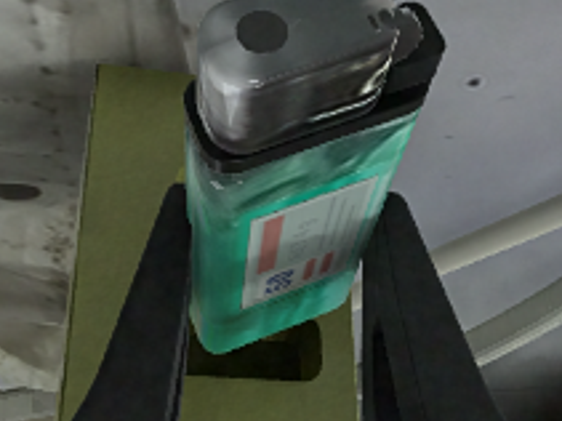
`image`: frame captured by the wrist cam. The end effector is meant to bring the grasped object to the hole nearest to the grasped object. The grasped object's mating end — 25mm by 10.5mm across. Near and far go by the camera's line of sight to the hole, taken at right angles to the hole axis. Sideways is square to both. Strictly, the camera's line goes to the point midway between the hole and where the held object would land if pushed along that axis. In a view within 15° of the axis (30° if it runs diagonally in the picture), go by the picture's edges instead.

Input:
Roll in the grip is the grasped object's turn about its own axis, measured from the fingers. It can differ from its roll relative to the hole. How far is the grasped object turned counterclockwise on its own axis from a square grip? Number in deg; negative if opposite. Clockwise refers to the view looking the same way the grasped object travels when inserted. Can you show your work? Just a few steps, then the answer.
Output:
Across its leading end, its midline runs from (194, 329) to (339, 273)
Square in the fingers, that would run from (189, 297) to (346, 304)
So it's rolled about 24° counterclockwise
=> 24
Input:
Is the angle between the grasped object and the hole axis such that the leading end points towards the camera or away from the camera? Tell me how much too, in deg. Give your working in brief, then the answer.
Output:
Leading end at (268, 301)
50 mm back along its center line: (295, 158)
If it were straight, that would be at (361, 149)
The difference has a component of 40.1 px towards the camera
At about 7.21 px/mm, that's 40.1 / 7.21 = 5.6 mm
Its rear end leans asin(5.6 / 50) = 6° that way, so its leading end points away from the camera
=> away, 6 degrees
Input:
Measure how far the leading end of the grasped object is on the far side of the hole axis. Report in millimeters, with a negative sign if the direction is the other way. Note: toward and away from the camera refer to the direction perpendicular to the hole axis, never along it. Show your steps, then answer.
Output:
Leading end at (268, 301), hole at (246, 343)
Gap along the axis ≈ 15.1 mm
Pushed straight in, it lands at (249, 332)
Its miss has a component of 10.4 px away from the camera
Scale that way ≈ 5.65 px/mm
Offset = 10.4 / 5.65 = 1.8 mm
=> 1.8
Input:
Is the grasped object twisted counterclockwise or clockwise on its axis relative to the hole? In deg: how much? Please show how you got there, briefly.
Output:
Across its leading end, its midline runs from (194, 329) to (339, 273)
Matched to the hole, that would run from (189, 300) to (346, 302)
So it's rolled about 22° counterclockwise
=> counterclockwise, 22 degrees
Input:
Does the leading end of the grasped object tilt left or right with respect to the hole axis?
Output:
right
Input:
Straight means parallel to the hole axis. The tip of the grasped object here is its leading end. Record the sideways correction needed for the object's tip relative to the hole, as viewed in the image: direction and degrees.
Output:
Left, 7°
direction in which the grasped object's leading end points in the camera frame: [-0.07, 0.54, 0.84]
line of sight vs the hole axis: 22 degrees
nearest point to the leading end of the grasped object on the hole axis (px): (265, 312)
